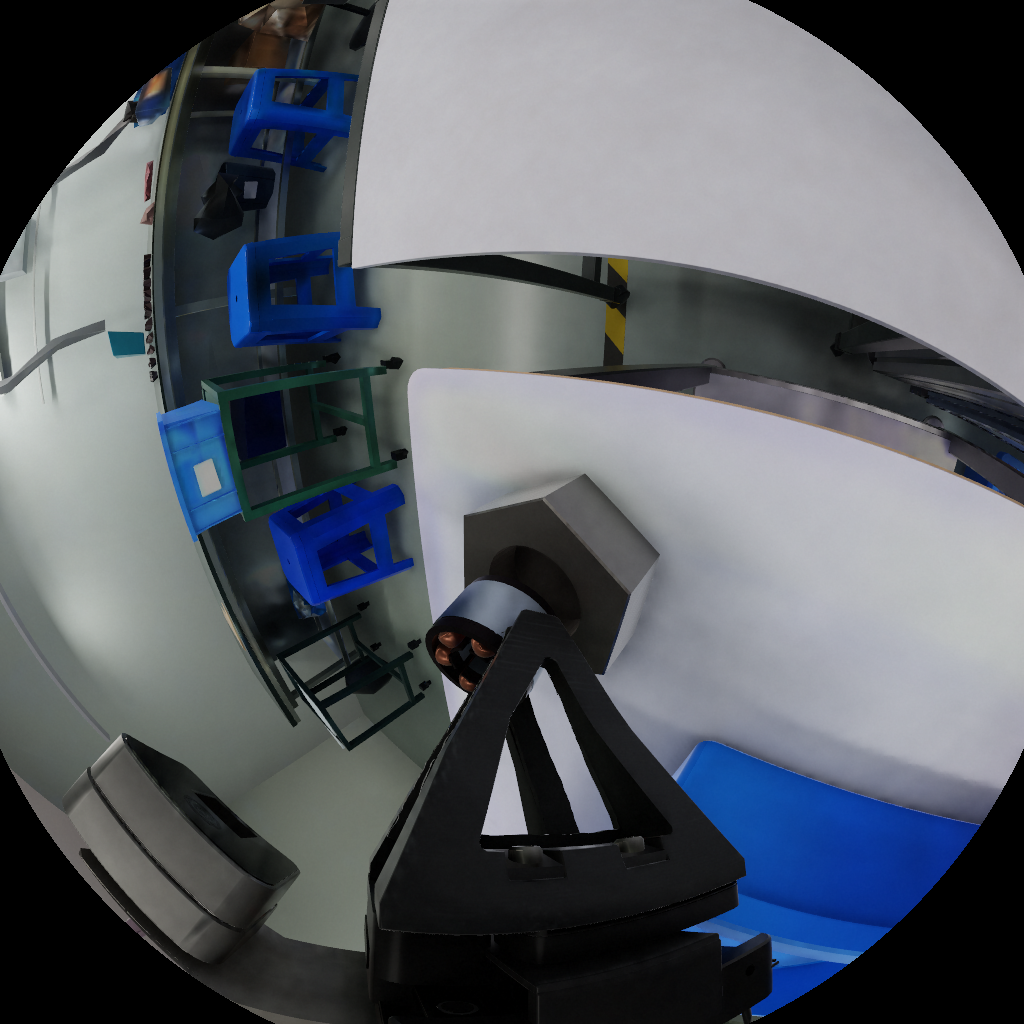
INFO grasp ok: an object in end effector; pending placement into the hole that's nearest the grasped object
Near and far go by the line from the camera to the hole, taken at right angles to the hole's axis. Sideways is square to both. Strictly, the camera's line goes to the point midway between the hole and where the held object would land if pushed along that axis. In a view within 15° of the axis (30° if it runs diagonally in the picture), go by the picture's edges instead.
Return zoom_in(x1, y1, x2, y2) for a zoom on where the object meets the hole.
zoom_in(360, 470, 610, 720)
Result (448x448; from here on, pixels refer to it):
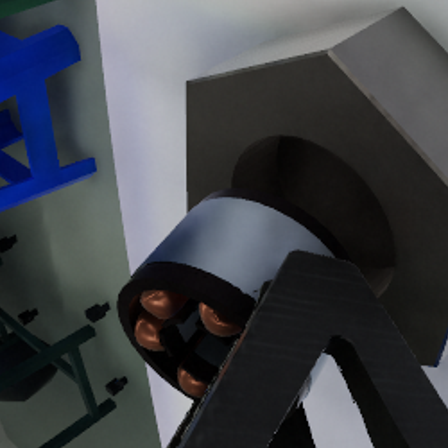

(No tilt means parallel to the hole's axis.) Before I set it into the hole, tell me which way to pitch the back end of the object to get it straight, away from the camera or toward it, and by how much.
Away from the camera by 1.5°

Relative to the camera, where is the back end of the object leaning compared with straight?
Toward the camera

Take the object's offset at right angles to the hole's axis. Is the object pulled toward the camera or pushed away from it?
pushed

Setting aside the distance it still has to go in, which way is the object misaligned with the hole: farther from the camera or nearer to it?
Farther

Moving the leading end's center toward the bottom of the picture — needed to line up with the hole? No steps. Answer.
No

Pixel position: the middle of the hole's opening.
(307, 226)

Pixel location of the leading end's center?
(271, 264)

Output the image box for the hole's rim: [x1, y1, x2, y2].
[231, 135, 395, 308]

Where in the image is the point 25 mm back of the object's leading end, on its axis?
(199, 361)

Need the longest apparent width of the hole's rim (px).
199 px

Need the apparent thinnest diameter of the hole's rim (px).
130 px

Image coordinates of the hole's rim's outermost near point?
(362, 178)

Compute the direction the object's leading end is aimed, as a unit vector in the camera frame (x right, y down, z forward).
[0.47, -0.47, 0.75]

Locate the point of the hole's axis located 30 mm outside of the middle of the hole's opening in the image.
(201, 313)

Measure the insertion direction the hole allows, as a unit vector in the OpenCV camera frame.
[0.62, -0.35, 0.71]

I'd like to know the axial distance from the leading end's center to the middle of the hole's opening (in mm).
10.8 mm

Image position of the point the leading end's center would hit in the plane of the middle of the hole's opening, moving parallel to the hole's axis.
(306, 235)
